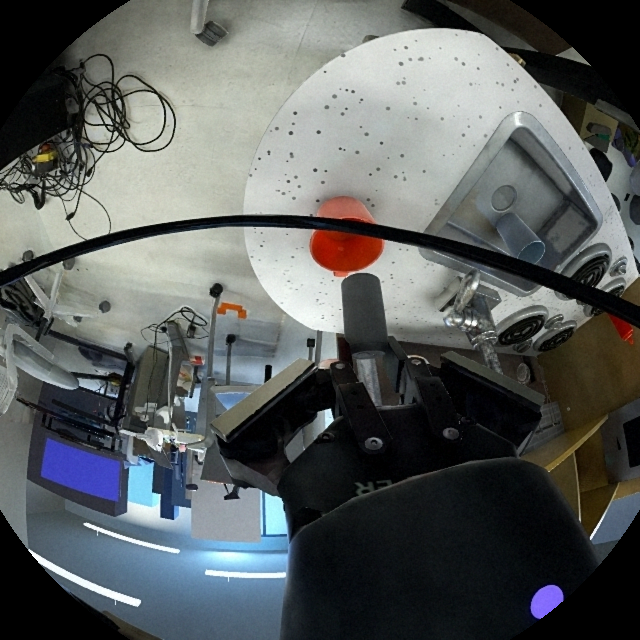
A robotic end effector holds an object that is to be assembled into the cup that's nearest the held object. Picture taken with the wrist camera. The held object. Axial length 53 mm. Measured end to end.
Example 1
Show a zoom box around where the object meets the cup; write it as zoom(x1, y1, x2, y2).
zoom(250, 160, 470, 380)
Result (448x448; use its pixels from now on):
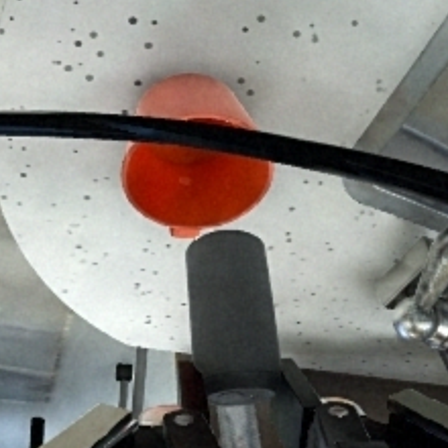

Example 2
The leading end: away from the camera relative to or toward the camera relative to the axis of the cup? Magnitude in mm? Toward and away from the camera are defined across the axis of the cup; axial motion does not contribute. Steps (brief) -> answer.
Leading end at [224, 247], cup at [198, 177]
Gap along the axis ≈ 28.9 mm
Pushed straight in, it lands at [214, 191]
Its miss has a component of 16.7 px away from the camera
Scale that way ≈ 1.95 px/mm
Offset = 16.7 / 1.95 = 8.6 mm
So: 8.6 mm away

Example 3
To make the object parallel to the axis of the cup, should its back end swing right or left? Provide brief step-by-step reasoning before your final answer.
Leading end at [224, 247]
50 mm back along its center line: [238, 387]
If it were straight, that would be at [245, 376]
The difference has a component of 7.7 px left
At about 3.31 px/mm, that's 7.7 / 3.31 = 2.3 mm
Its back end leans asin(2.3 / 50) = 3° that way, so its leading end points right
So: Right

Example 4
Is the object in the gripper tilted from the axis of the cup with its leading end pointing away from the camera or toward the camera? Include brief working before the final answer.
If it were straight, the object would be seen about 49° from end-on
It's seen about 59° from end-on
Its back end leans 59 - 49 = 10° away from the camera, so its leading end points toward the camera
So: Toward

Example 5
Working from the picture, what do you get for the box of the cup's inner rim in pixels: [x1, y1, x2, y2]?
[126, 118, 269, 227]

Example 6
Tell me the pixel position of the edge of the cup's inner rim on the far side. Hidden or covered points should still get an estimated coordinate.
[207, 226]

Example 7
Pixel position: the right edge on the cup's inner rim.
[269, 166]

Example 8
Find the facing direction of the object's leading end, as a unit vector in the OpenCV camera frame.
[-0.03, -0.92, 0.38]

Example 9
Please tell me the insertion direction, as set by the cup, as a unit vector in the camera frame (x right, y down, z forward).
[-0.03, -0.84, 0.55]

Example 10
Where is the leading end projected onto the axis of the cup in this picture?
[207, 233]
